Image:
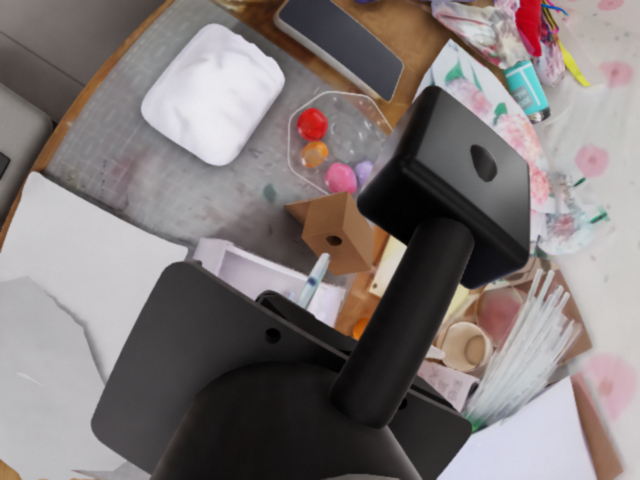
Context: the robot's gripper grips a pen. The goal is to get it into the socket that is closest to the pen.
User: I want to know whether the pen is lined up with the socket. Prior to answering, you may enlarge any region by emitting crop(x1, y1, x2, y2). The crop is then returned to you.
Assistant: crop(280, 220, 380, 320)
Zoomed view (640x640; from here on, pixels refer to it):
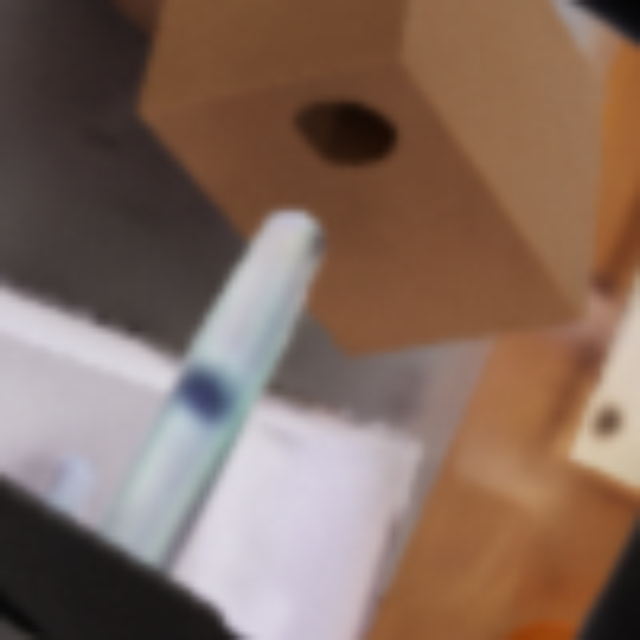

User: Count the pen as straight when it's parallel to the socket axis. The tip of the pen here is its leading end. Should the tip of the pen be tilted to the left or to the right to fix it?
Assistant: The tip should be tilted to the left.

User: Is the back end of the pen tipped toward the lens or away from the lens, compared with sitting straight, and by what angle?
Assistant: Toward the lens, 2.8°

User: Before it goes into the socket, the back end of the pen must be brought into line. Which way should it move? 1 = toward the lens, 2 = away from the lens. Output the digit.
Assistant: 2

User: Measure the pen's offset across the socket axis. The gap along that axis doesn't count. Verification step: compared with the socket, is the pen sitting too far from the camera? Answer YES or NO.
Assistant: YES
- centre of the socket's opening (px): (343, 133)
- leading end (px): (301, 224)
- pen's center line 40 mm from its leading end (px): (146, 527)
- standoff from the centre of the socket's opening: 8 mm
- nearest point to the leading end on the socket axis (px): (332, 197)
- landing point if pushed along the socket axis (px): (312, 161)
